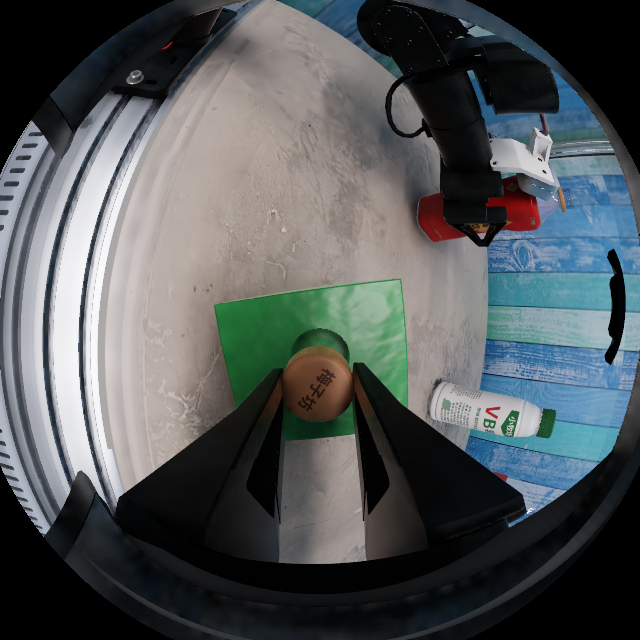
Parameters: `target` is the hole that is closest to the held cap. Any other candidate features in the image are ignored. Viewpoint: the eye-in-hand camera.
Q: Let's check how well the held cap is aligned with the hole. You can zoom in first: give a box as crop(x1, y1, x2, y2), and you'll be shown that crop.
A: crop(220, 310, 350, 440)
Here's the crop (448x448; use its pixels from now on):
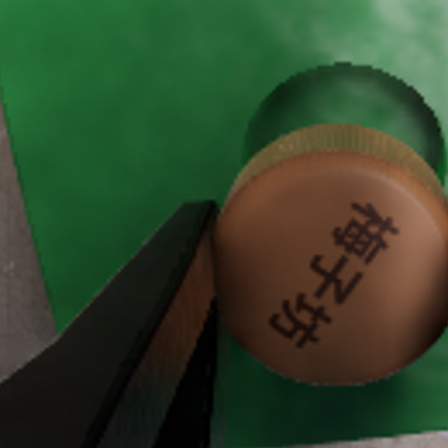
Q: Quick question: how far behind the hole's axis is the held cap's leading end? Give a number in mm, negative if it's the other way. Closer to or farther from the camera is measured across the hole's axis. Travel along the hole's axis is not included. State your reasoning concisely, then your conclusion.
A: Leading end at (337, 236), hole at (343, 164)
Gap along the axis ≈ 23.8 mm
Pushed straight in, it lands at (340, 178)
Its miss has a component of 13.7 px away from the viewer
Scale that way ≈ 6.05 px/mm
Offset = 13.7 / 6.05 = 2.3 mm
Answer: 2.3
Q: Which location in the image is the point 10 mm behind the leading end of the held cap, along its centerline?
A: (336, 263)
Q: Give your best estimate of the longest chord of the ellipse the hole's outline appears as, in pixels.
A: 206
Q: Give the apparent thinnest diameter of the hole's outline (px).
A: 194
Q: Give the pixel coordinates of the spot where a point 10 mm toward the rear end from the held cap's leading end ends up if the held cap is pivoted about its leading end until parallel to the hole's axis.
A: (335, 267)
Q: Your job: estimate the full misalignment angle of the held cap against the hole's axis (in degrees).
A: 4
